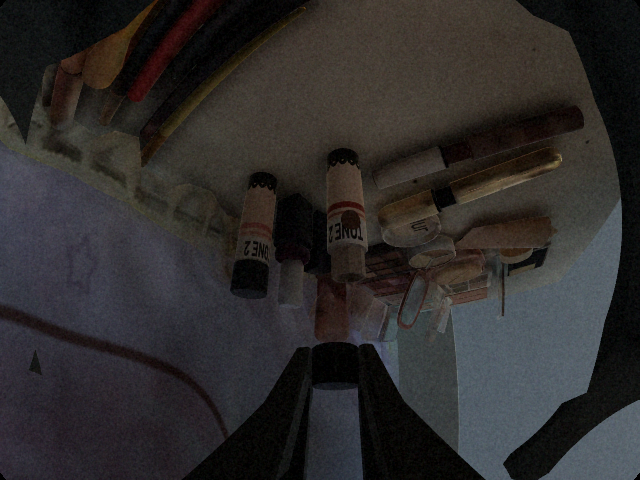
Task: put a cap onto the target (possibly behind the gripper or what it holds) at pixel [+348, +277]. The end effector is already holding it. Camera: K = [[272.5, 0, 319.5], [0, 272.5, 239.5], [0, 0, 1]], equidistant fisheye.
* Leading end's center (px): (335, 349)
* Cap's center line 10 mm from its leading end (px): (335, 372)
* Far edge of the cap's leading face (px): (335, 355)
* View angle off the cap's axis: 72 deg
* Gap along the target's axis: 31.2 mm
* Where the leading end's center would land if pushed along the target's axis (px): (334, 278)
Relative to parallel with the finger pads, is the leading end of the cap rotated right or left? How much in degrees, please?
0 deg
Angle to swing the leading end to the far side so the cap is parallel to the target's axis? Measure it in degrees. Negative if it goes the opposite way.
-14
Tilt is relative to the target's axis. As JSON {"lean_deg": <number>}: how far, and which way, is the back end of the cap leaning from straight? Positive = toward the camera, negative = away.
{"lean_deg": 14}
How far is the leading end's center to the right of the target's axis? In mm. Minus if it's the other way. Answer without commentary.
-6.3
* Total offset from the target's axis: 6.3 mm
